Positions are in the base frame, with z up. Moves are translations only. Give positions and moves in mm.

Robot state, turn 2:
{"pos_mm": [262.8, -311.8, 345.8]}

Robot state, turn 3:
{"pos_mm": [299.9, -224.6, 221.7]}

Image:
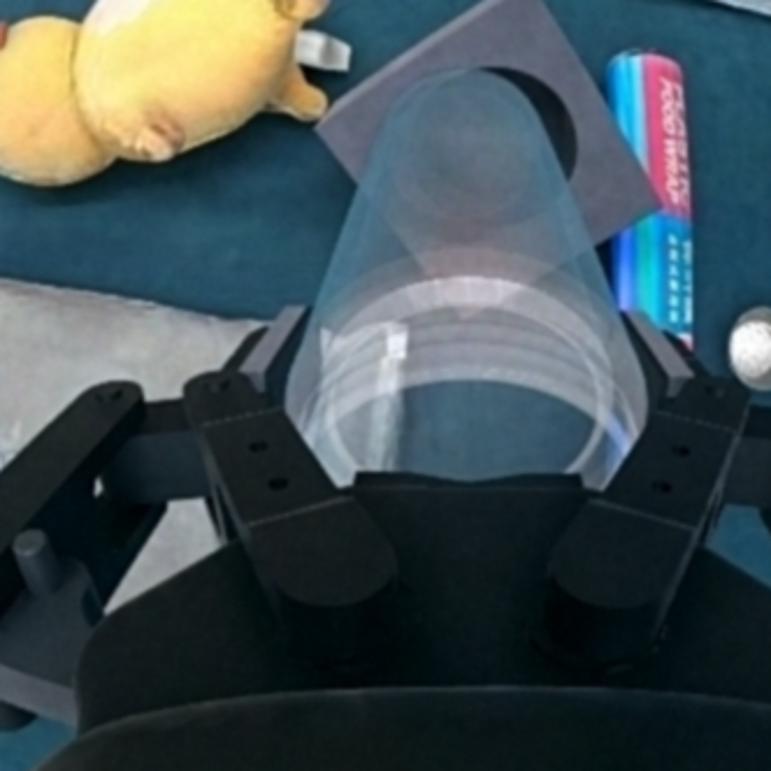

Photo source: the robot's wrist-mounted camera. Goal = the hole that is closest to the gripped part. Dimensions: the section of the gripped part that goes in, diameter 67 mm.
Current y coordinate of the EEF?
-224.6 mm

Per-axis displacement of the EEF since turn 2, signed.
[37.1, 87.2, -124.1]

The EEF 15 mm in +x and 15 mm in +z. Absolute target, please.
[314.9, -224.6, 236.7]
